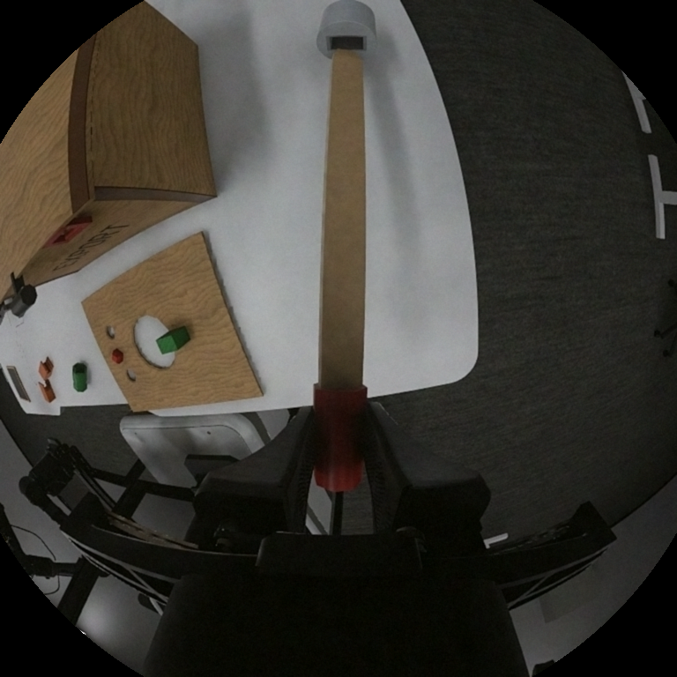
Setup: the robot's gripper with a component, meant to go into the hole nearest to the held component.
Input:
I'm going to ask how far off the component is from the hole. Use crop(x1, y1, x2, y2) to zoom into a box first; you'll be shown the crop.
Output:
crop(290, 20, 390, 120)
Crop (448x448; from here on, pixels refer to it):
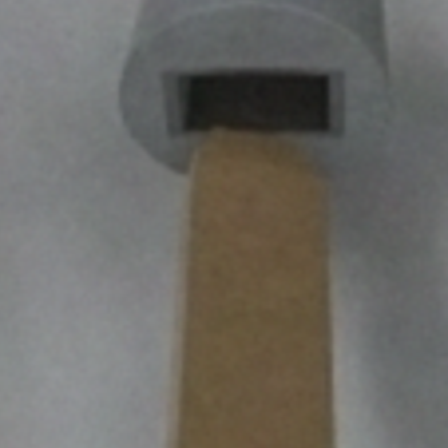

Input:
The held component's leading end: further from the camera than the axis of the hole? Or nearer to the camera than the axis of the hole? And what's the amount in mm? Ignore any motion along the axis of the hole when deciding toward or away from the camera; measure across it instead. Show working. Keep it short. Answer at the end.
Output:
Leading end at (254, 139), hole at (254, 102)
Gap along the axis ≈ 5.6 mm
Pushed straight in, it lands at (255, 121)
Its miss has a component of 19.2 px further from the camera
Scale that way ≈ 4.9 px/mm
Offset = 19.2 / 4.9 = 3.9 mm
So: Further, 3.9 mm

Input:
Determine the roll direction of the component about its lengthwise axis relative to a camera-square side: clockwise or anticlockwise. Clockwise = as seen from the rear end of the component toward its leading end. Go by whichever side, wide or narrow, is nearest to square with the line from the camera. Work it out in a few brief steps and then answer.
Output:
Across its leading end, its midline runs from (209, 131) to (298, 147)
Square to the camera, that would run from (208, 138) to (300, 140)
So it's rolled about 13° clockwise
So: Clockwise

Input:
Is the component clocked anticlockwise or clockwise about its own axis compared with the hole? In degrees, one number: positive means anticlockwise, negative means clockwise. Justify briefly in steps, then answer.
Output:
Across its leading end, its midline runs from (209, 131) to (298, 147)
Matched to the hole, that would run from (208, 140) to (300, 139)
So it's rolled about 16° clockwise
So: -16

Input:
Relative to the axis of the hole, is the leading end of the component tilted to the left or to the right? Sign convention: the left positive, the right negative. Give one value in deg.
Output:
1

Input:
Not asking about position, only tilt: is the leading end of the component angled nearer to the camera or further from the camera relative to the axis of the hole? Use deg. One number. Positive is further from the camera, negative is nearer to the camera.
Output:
0

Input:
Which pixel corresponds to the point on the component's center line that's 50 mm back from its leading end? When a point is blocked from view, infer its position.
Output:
(251, 335)

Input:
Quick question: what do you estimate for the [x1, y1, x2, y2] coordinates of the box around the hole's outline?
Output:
[175, 75, 330, 131]

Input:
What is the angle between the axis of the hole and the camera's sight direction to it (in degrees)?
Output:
31°

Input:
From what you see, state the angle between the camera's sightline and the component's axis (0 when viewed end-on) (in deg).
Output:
33°

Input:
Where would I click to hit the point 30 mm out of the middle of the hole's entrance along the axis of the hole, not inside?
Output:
(247, 202)

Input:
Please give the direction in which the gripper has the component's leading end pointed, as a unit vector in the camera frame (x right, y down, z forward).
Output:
[0.02, -1.00, -0.07]

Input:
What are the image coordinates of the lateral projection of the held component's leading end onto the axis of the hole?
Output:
(253, 119)
